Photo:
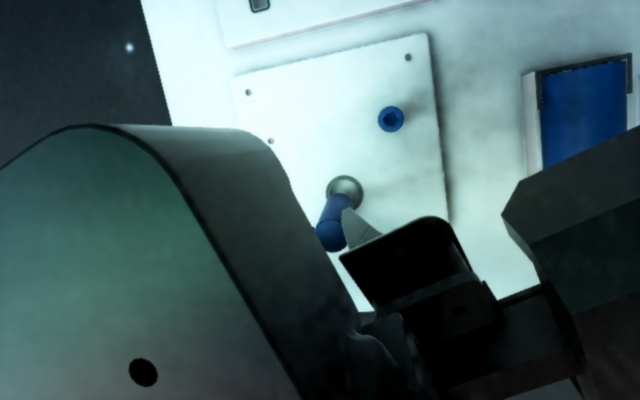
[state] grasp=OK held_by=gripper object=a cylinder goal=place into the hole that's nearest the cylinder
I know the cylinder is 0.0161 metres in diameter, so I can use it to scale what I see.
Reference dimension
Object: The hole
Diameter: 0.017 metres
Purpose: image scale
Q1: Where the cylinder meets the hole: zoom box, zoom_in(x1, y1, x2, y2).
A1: zoom_in(290, 160, 390, 260)
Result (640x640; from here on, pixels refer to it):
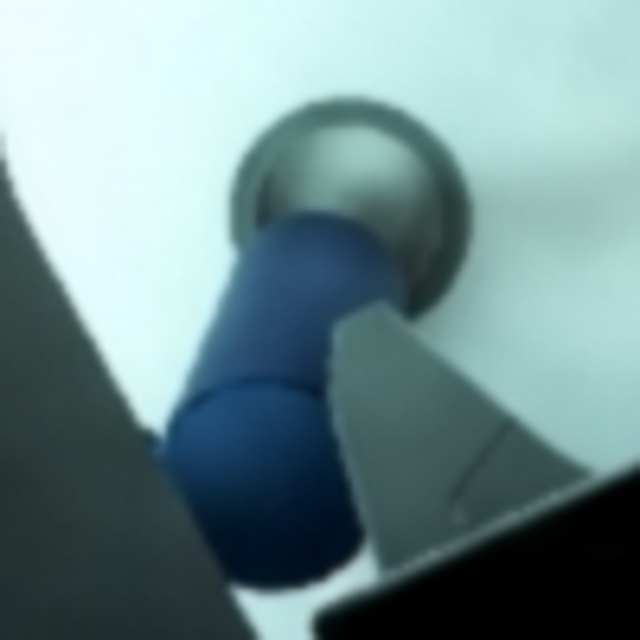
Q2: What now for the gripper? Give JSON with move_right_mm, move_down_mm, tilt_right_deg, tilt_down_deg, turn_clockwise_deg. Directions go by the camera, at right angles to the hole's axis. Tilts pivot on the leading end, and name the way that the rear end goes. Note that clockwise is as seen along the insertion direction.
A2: {"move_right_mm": 2.4, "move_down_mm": -6.6, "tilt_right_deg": -4, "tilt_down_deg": -2, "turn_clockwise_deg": 0}
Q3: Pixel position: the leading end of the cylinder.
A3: (316, 296)
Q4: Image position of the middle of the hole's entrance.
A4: (348, 218)
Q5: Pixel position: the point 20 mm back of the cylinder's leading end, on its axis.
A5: (299, 362)
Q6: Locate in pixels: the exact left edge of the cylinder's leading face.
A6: (228, 293)
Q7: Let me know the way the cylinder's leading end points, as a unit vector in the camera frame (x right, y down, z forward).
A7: [0.12, -0.26, 0.96]
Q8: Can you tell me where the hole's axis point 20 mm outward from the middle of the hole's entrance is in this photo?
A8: (319, 269)
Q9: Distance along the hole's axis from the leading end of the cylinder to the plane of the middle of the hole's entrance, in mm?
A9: Hard to tell when looking along the axis: about 0 to 13 mm. A side view would settle it.
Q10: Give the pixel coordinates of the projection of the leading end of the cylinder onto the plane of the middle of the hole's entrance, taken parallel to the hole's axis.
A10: (321, 288)
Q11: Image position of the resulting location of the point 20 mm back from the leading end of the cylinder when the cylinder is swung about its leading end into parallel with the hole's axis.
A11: (283, 355)
